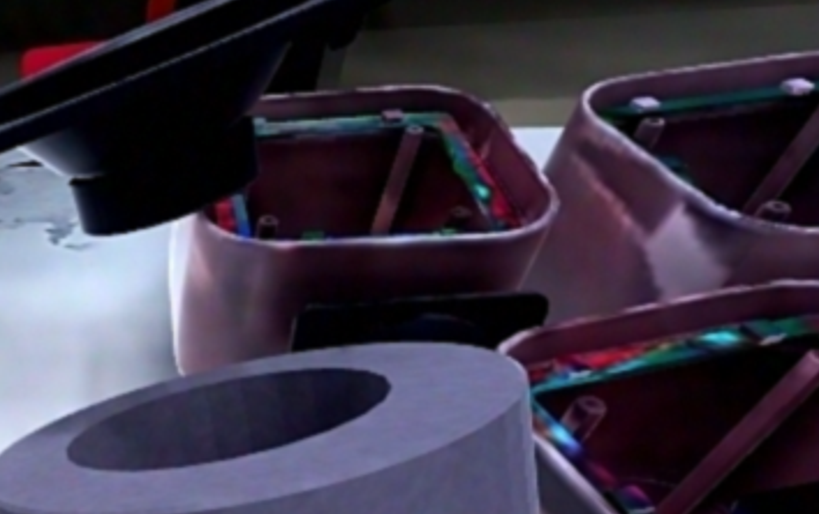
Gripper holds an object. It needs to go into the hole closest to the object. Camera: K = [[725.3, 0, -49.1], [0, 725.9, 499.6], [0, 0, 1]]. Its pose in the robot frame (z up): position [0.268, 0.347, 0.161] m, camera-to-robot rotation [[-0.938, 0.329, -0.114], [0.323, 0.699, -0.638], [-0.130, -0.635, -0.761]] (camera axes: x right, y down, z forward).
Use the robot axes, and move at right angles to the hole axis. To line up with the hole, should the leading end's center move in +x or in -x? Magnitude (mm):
+x, 9.5 mm

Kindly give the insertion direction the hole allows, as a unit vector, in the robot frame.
[0.00, 0.57, -0.82]

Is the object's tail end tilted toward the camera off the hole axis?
Yes

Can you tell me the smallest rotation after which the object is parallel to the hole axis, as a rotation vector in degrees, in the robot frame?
[10, -5, -3]

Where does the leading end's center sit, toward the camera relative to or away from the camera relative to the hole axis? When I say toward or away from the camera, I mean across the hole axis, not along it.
Away

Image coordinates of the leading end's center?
(167, 204)

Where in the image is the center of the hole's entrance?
(214, 415)

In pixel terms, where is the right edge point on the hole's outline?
(386, 377)

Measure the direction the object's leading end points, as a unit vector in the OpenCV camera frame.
[0.35, 0.83, 0.44]

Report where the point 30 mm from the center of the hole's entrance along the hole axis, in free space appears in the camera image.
(171, 200)

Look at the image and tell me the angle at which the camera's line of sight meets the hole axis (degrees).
76°

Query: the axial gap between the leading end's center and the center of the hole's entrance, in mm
30.1 mm

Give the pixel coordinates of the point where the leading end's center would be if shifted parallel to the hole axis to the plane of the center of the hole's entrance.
(205, 386)

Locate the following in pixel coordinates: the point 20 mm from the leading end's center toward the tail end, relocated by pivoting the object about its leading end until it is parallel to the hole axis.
(140, 68)
